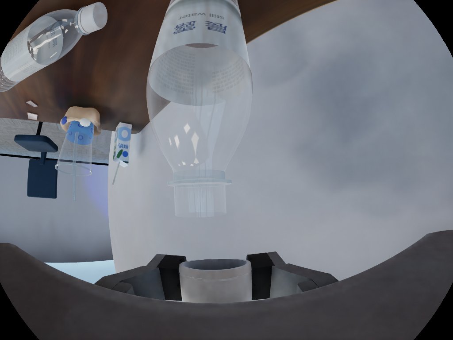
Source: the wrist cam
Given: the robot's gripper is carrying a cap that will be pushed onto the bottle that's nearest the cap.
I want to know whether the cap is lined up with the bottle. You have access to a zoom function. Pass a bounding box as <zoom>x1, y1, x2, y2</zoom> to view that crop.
<zoom>140, 150, 330, 340</zoom>
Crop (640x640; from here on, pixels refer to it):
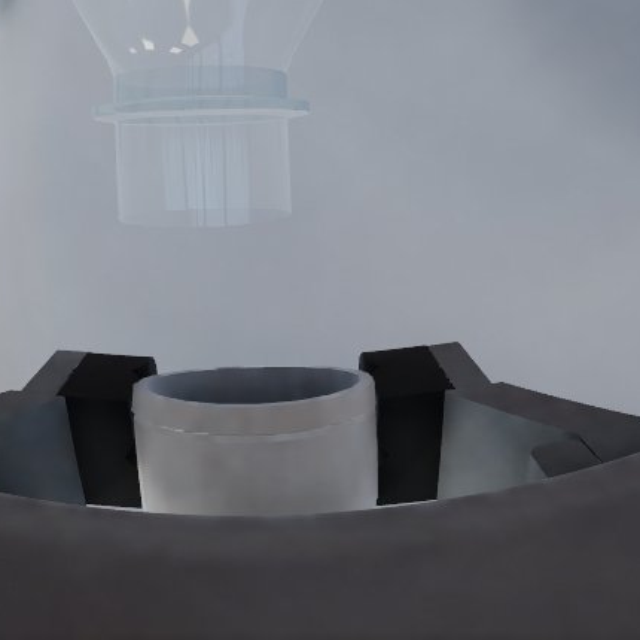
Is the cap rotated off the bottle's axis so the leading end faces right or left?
Right
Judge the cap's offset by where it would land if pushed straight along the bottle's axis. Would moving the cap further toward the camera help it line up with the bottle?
No
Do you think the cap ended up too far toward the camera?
Yes
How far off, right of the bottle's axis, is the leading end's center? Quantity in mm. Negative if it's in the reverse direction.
5.2
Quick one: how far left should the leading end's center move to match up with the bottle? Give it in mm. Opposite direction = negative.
5.2
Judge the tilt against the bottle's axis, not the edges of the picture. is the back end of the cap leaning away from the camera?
no
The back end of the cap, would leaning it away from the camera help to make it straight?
Yes
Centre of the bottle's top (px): (201, 121)
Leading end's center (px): (253, 382)
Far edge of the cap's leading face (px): (248, 365)
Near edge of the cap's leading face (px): (261, 407)
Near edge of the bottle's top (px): (197, 113)
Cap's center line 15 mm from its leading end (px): (259, 487)
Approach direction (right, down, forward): [-0.05, -0.99, 0.14]
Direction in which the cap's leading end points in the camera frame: [-0.05, -0.94, 0.35]
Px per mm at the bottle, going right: 6.6
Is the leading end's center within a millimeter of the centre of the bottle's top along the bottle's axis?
No
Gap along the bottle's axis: 35.2 mm
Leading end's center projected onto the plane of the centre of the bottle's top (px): (239, 112)
